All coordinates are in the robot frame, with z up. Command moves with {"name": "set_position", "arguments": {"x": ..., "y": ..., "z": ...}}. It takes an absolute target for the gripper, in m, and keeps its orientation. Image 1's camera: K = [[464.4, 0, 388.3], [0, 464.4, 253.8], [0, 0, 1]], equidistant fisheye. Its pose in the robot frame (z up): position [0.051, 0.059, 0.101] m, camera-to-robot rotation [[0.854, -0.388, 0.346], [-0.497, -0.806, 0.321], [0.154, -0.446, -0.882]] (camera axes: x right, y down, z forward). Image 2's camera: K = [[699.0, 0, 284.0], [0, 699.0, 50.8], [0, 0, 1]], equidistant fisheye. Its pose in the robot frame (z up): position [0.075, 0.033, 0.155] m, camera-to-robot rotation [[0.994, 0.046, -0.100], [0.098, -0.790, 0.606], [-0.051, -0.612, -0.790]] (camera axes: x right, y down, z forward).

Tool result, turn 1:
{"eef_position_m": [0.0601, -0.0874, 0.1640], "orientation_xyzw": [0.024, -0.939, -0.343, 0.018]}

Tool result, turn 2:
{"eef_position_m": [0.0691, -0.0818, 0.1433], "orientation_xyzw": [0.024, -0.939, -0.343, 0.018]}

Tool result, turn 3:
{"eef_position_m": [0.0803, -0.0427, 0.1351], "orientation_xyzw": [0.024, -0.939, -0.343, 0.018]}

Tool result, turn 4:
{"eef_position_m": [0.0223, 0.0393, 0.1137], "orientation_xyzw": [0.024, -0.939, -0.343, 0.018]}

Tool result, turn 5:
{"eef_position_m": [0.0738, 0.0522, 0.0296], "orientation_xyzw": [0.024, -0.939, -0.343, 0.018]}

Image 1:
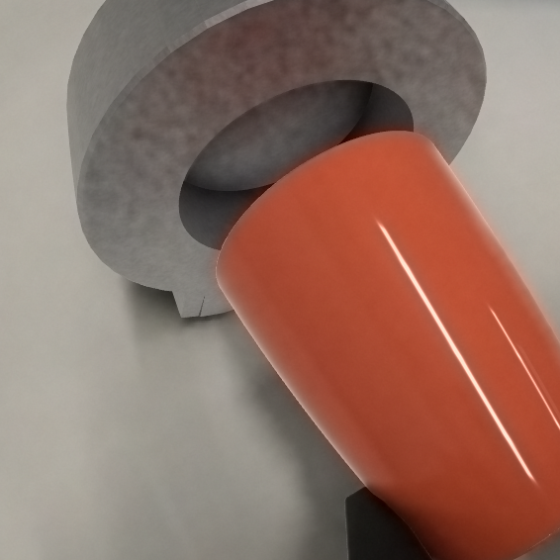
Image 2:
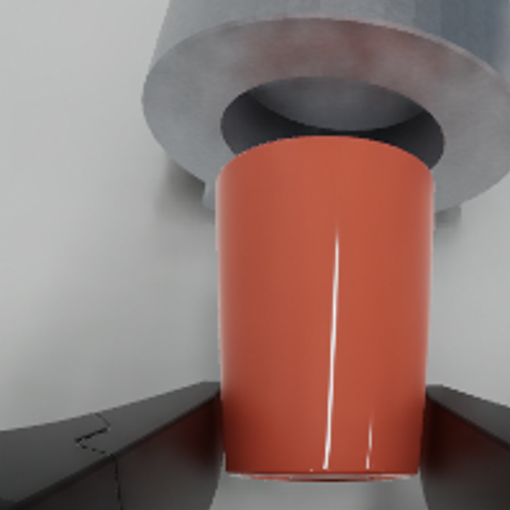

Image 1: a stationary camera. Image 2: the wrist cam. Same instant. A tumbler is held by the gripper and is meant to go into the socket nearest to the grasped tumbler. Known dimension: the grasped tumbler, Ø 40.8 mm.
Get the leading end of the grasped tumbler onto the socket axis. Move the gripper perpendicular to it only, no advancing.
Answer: {"name": "set_position", "arguments": {"x": 0.0738, "y": 0.0522, "z": 0.0258}}
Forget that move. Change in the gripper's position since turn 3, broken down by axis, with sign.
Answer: [-0.0065, 0.0949, -0.1055]
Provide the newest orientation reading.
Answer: [0.024, -0.939, -0.343, 0.018]
